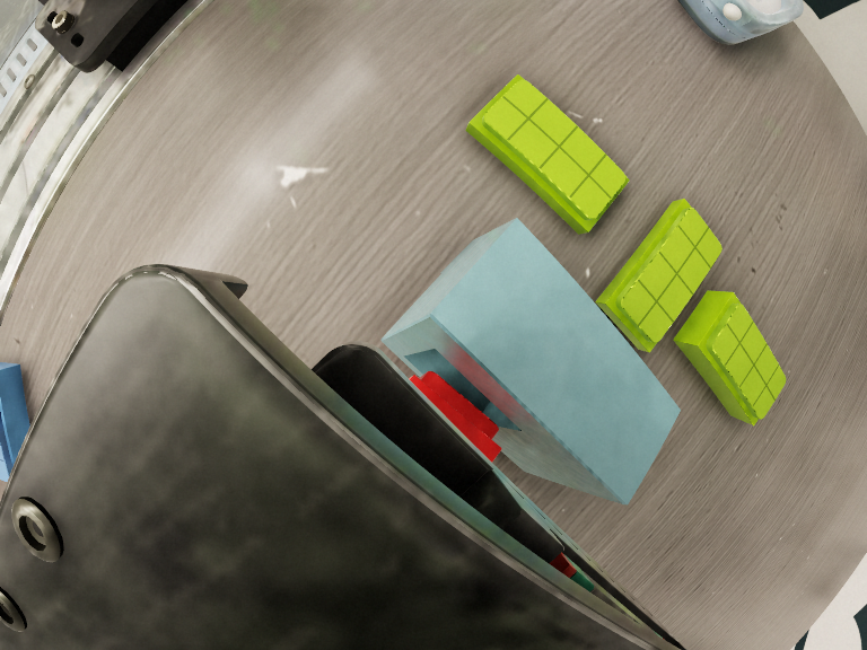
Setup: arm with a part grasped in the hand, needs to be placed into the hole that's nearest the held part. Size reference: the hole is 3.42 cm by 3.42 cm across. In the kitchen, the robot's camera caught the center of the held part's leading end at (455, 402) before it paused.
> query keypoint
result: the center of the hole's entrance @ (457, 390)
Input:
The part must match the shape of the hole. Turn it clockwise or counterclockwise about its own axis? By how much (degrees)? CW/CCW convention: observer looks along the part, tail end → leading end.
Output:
Clockwise, 8.8 deg

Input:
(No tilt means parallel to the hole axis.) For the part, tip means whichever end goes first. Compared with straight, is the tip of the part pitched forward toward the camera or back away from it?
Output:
The tip is pitched back away from the camera.

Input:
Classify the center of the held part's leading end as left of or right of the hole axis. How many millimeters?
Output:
Right, 1.8 mm

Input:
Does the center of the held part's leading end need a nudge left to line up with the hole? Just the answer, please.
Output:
Yes

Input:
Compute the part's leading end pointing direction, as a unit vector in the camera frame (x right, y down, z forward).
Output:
[0.62, -0.71, 0.33]

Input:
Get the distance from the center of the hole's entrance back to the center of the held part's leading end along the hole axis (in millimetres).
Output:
2.9 mm

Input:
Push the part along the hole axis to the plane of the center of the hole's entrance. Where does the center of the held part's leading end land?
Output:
(461, 395)

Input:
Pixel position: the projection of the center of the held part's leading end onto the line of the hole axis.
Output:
(451, 398)
